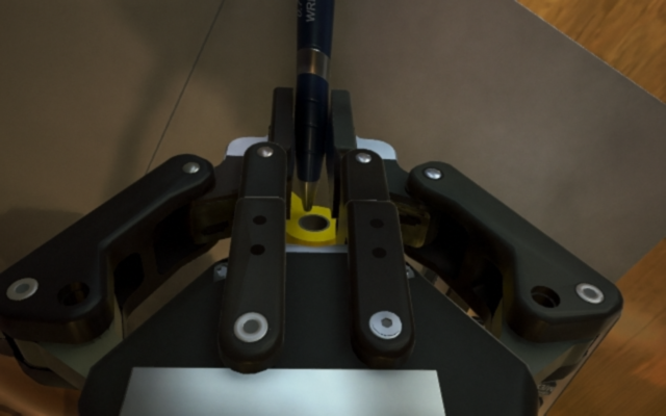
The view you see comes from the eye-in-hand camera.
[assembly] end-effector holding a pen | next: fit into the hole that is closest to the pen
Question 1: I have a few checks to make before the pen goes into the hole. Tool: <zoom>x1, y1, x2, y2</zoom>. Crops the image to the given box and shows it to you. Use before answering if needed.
<zoom>240, 120, 360, 240</zoom>
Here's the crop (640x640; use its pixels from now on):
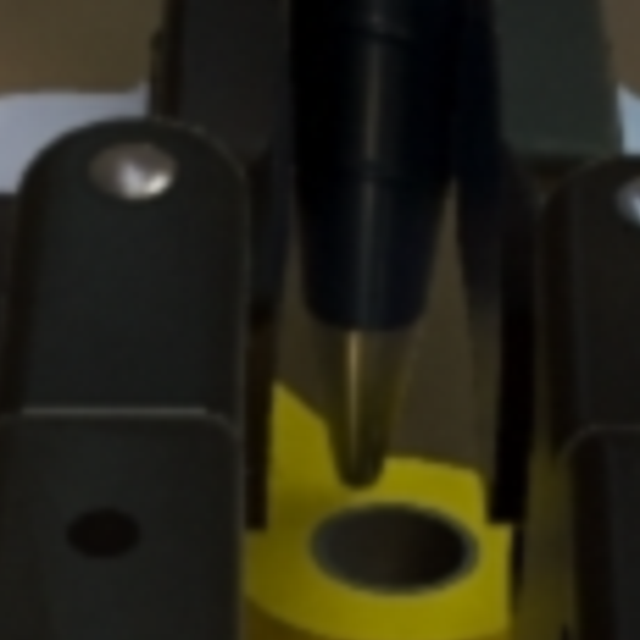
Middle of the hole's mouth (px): x=394, y=547
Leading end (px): x=358, y=479
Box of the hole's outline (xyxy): [322, 509, 466, 588]
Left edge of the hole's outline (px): x=322, y=544
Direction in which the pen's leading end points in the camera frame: [-0.06, 0.81, 0.59]
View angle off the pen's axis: 53.6°
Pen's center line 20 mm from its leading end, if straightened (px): x=370, y=225
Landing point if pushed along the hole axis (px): x=356, y=515
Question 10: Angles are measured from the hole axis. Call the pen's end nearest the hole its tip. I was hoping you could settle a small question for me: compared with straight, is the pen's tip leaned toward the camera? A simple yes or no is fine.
No
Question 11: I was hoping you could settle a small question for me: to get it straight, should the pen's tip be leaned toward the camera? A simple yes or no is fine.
Yes
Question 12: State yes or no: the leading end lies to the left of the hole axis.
Yes
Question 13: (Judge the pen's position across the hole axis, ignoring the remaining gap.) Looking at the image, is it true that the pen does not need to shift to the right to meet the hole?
No
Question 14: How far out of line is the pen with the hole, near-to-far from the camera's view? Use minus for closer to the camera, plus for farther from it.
+3.8 mm
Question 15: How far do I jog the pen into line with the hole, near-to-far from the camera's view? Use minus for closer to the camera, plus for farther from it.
-3.8 mm
